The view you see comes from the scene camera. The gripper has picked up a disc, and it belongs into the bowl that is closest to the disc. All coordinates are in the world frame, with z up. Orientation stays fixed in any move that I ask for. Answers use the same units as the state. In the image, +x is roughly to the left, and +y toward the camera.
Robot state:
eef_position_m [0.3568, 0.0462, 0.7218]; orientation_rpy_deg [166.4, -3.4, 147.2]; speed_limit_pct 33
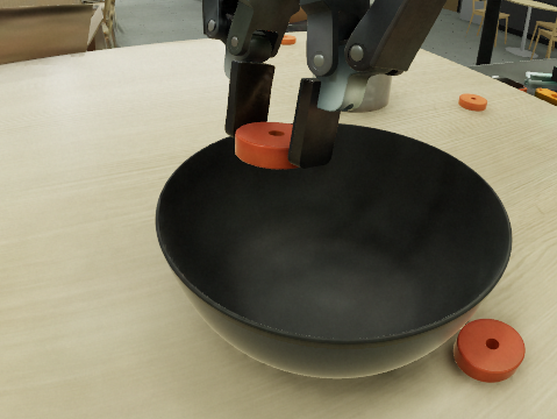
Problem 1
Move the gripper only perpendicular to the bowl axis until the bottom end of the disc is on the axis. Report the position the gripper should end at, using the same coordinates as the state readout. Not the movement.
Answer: [0.3270, 0.0432, 0.7218]
